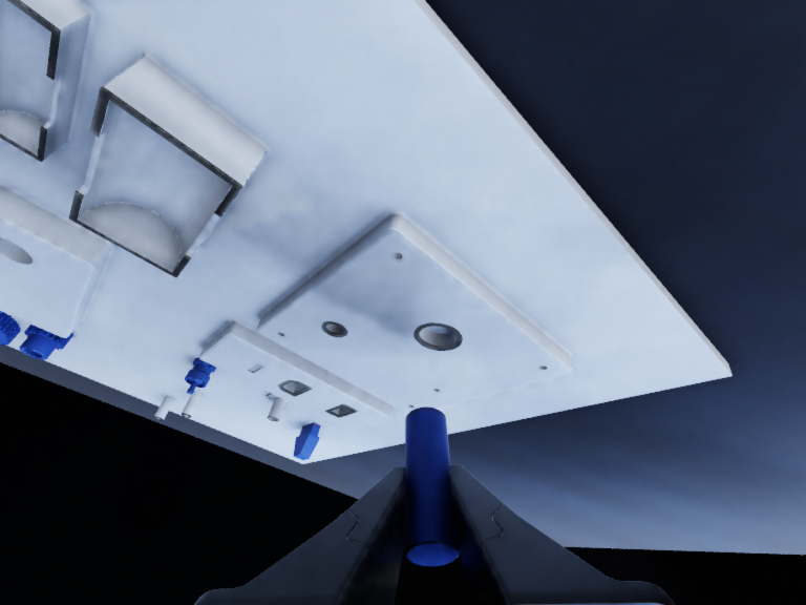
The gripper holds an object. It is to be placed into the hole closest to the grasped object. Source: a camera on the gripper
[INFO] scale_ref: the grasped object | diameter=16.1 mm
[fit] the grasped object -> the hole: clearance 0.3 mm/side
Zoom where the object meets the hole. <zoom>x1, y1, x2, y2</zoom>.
<zoom>250, 250, 580, 580</zoom>
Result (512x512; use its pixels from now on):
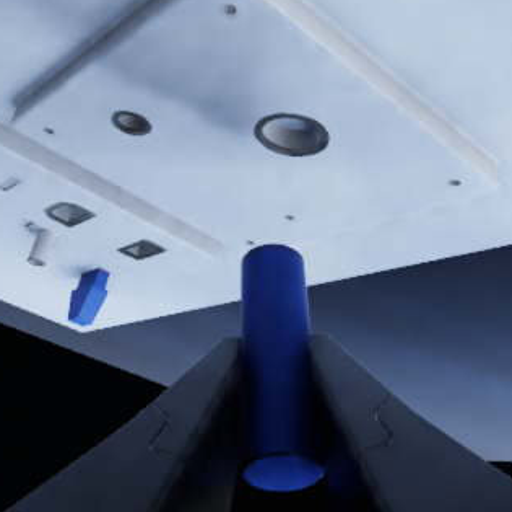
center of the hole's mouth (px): [291, 135]
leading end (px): [272, 263]
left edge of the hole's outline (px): [261, 130]
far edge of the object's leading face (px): [270, 283]
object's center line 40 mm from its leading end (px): [280, 423]
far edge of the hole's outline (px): [289, 151]
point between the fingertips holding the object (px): [282, 348]
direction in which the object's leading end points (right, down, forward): [0.00, -0.58, 0.81]
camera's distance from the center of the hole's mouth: 18.4 cm

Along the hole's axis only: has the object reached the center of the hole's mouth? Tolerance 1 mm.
no
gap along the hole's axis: 38 mm
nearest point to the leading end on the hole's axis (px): [272, 259]
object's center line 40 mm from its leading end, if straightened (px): [246, 439]
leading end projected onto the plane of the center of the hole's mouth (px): [290, 139]

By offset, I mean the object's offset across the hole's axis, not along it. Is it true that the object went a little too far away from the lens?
Yes

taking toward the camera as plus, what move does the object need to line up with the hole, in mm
+2 mm

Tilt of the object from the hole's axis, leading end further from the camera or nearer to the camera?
further

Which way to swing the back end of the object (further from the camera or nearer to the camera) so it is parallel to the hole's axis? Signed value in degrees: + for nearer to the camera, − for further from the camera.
-17

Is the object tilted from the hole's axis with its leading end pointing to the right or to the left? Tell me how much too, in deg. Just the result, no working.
left, 9 degrees

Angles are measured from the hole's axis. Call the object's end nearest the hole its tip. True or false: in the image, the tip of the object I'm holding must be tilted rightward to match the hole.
True
